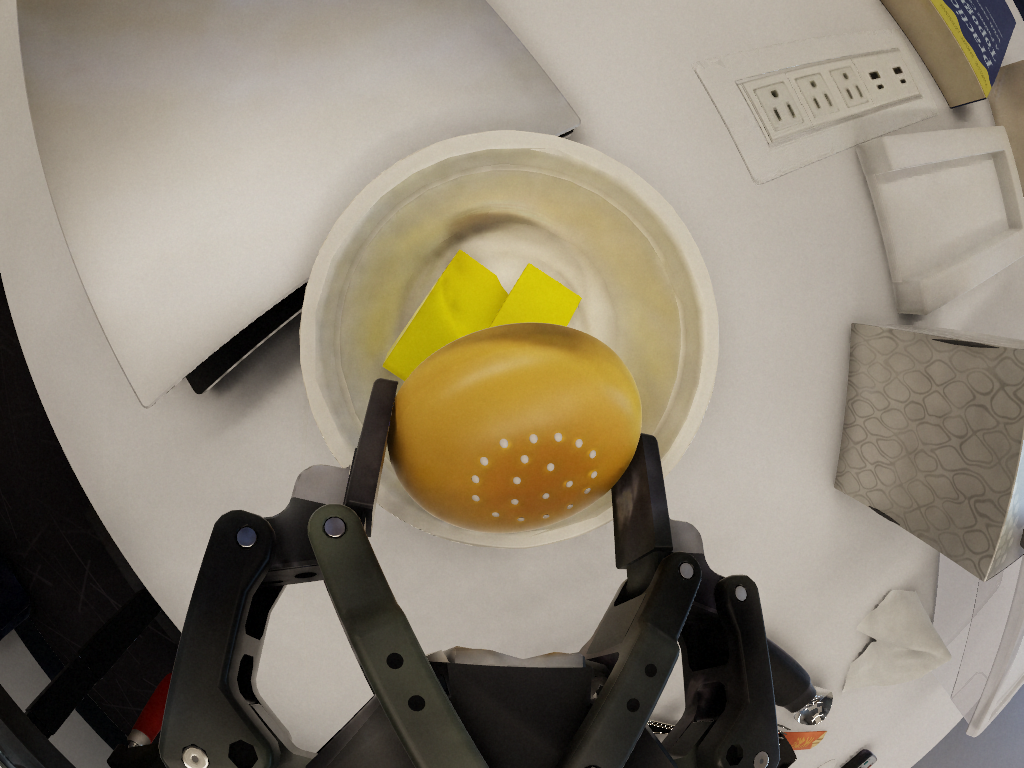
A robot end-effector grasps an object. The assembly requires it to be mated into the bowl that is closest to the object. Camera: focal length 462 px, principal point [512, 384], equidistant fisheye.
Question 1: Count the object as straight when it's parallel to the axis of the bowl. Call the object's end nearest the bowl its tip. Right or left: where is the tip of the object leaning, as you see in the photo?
left

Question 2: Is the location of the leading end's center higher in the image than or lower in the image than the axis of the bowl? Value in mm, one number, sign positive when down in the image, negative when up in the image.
21.3

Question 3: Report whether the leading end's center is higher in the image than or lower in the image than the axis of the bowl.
lower

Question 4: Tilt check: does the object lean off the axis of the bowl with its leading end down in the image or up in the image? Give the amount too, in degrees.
28° up

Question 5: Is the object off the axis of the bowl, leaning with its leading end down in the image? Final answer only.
no
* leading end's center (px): [515, 429]
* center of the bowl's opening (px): [518, 348]
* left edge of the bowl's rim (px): [318, 351]
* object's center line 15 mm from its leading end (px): [524, 467]
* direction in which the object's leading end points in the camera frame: [-0.16, -0.60, 0.78]

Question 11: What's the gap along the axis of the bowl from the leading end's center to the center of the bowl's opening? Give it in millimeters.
Can't tell exactly from nearly end-on: probably 14 to 31 mm. A side view would settle it.
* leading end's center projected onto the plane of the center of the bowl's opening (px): [508, 409]
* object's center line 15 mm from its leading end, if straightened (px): [520, 445]
